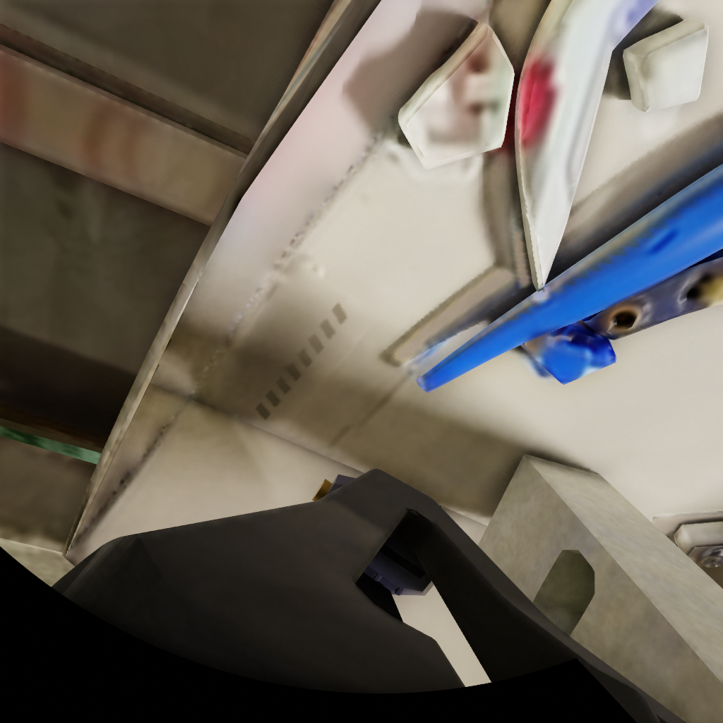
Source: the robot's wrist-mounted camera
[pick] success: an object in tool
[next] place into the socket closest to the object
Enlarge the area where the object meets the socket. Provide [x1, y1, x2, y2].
[200, 283, 640, 723]
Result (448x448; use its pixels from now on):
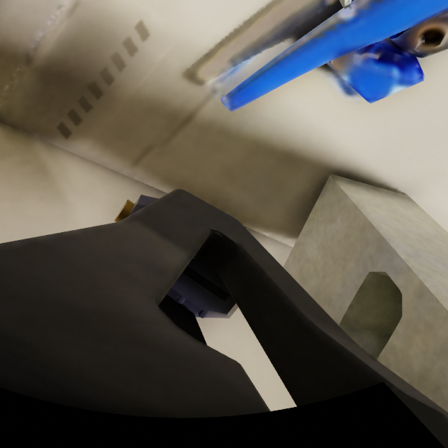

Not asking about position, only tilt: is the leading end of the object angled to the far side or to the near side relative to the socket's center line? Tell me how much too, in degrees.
Near side, 7°

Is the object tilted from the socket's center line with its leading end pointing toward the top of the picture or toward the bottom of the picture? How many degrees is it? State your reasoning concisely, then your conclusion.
Leading end at (244, 293)
20 mm back along its center line: (158, 235)
If it were straight, that would be at (146, 273)
The difference has a component of 40.2 px toward the top of the picture
At about 5.63 px/mm, that's 40.2 / 5.63 = 7.1 mm
Its rear end leans asin(7.1 / 20) = 21° that way, so its leading end points toward the bottom of the picture
So: Down, 21°

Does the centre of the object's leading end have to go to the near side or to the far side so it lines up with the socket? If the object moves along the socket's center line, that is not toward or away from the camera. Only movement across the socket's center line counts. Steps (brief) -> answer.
Leading end at (244, 293), socket at (368, 320)
Gap along the axis ≈ 24.5 mm
Pushed straight in, it lands at (351, 316)
Its miss has a component of 17.3 px to the far side
Scale that way ≈ 3.42 px/mm
Offset = 17.3 / 3.42 = 5.1 mm
So: Near side
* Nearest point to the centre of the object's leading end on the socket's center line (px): (256, 297)
